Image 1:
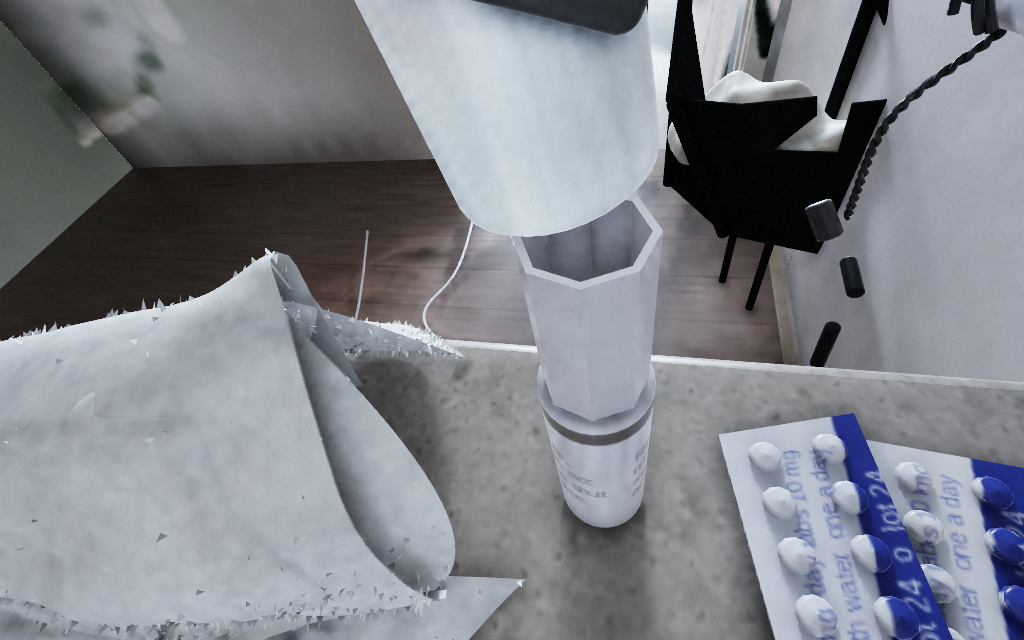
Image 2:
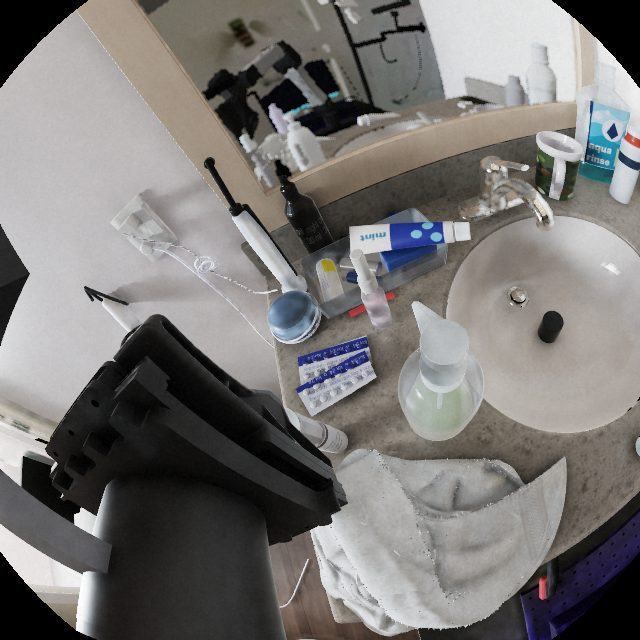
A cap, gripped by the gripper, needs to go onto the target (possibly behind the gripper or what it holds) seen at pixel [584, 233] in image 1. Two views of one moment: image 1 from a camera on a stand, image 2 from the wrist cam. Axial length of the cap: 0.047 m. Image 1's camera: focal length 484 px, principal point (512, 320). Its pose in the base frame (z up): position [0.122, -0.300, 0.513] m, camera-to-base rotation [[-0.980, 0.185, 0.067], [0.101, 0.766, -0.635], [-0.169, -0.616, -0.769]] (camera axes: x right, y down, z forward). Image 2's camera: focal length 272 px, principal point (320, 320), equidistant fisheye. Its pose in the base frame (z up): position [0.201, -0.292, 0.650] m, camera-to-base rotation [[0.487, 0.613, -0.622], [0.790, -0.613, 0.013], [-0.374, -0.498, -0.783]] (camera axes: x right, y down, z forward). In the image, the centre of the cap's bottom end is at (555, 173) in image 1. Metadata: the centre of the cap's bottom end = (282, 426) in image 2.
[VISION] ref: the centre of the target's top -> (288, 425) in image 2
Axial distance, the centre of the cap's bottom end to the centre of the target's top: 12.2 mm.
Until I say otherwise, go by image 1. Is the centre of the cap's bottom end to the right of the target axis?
No
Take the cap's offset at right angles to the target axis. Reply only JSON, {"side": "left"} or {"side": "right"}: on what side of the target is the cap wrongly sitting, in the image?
{"side": "left"}
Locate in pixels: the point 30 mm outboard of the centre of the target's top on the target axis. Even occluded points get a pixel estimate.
(570, 40)
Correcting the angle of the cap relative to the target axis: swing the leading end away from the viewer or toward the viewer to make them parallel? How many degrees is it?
Away, 1°
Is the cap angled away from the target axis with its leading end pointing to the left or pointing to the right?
Right
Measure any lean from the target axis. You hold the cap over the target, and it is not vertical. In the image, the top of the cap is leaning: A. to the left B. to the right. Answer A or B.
A
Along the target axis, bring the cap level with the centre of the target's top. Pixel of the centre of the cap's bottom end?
(563, 235)
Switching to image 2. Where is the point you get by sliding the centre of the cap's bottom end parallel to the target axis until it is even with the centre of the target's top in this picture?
(290, 429)
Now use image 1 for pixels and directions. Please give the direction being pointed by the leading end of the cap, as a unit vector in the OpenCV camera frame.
[0.32, 0.61, 0.73]
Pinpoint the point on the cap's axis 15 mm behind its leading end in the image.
(525, 73)
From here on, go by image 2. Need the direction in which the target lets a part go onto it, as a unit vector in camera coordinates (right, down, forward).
[0.37, 0.50, 0.78]
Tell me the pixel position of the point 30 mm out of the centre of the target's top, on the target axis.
(268, 417)
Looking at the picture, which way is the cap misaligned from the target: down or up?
Down
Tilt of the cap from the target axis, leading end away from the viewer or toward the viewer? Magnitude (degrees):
Away, 5°
